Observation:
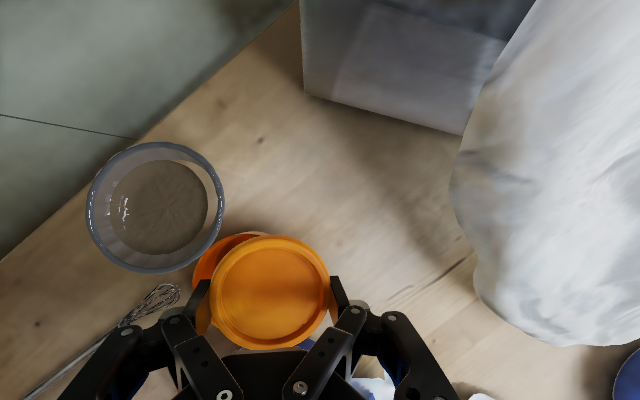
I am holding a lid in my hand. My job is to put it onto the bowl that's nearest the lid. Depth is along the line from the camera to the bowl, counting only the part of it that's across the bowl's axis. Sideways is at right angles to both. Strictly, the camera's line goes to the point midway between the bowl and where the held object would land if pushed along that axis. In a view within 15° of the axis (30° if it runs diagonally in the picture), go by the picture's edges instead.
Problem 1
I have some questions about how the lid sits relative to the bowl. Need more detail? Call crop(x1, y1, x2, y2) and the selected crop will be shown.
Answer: crop(90, 110, 380, 400)
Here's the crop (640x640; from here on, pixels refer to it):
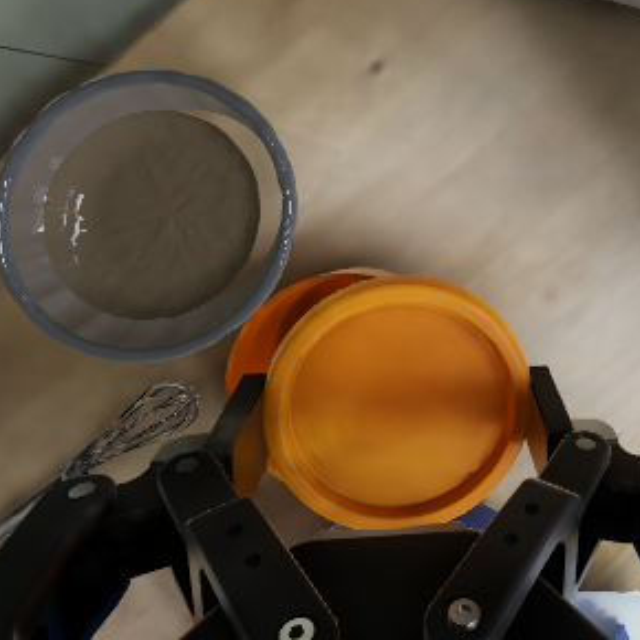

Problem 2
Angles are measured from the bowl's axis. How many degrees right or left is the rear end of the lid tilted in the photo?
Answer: 5.4° right.

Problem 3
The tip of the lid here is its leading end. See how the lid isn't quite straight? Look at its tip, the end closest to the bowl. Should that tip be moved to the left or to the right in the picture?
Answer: Right
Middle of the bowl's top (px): (347, 388)
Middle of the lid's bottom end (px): (401, 402)
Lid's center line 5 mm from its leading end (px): (401, 409)
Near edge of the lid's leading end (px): (451, 280)
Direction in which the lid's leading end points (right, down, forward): [-0.14, -0.11, 0.98]
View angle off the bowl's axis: 26.6 deg
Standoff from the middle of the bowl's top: 9.9 mm
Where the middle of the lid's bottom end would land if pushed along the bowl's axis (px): (405, 387)
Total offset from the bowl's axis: 18.4 mm
